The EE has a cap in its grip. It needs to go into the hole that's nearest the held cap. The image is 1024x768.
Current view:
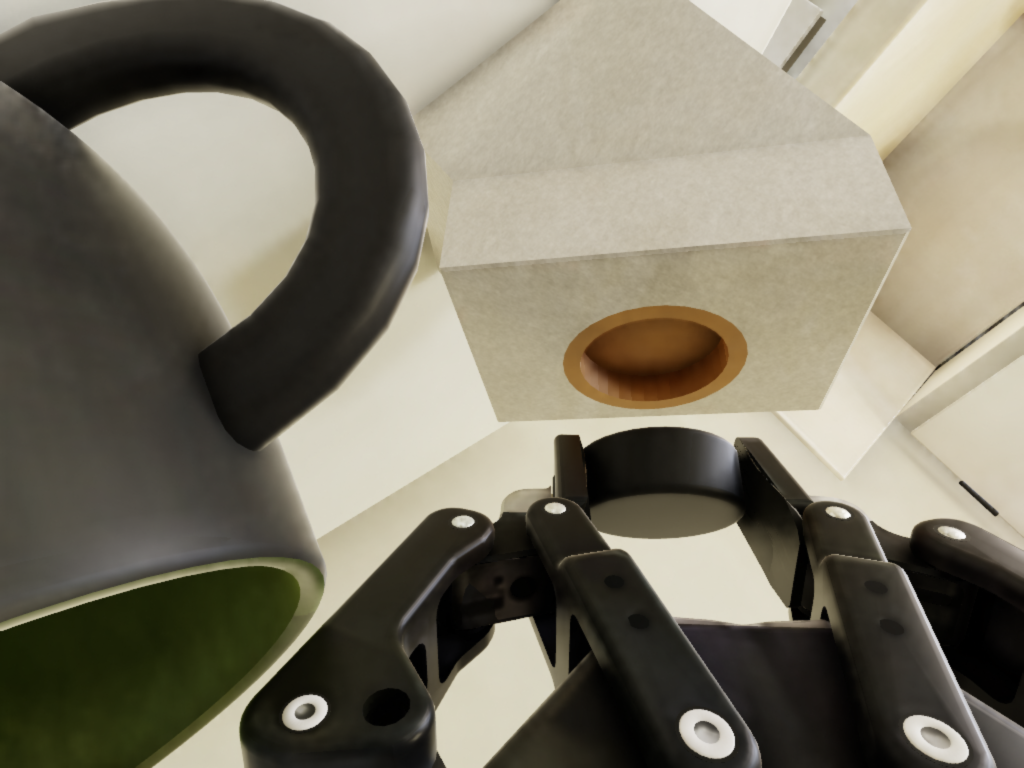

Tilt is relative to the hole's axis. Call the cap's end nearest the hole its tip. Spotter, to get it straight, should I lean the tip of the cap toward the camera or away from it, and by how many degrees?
Away from the camera, 4°

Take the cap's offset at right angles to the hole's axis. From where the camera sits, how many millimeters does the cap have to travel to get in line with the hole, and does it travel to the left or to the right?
2 mm, to the right

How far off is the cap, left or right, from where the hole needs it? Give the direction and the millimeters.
2 mm left
